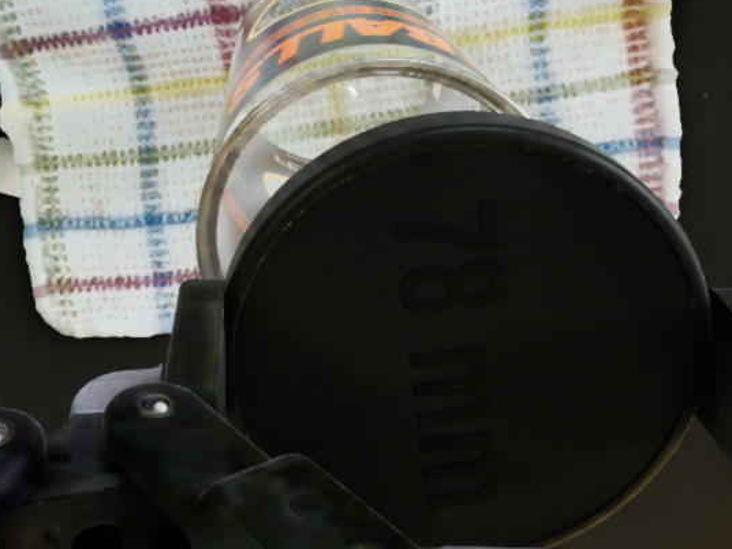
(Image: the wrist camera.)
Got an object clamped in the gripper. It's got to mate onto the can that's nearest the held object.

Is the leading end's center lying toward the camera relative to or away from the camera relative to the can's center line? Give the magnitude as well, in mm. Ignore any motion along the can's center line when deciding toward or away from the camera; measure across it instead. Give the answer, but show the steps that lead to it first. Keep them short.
Leading end at x=451, y=338, can at x=382, y=244
Gap along the axis ≈ 33.2 mm
Pushed straight on, it lands at x=421, y=258
Its miss has a component of 25.3 px away from the camera
Scale that way ≈ 4.58 px/mm
Offset = 25.3 / 4.58 = 5.5 mm
So: 5.5 mm away

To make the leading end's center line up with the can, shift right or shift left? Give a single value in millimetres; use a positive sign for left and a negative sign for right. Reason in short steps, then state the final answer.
Leading end at x=451, y=338, can at x=382, y=244
Gap along the axis ≈ 33.2 mm
Pushed straight on, it lands at x=421, y=258
Its miss has a component of 32.9 px right
Scale that way ≈ 5.04 px/mm
Offset = 32.9 / 5.04 = 6.5 mm
So: 6.5
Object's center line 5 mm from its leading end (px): x=456, y=352
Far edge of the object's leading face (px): x=510, y=523
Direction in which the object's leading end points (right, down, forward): [0.02, -0.32, 0.95]
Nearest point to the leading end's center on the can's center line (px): x=404, y=321
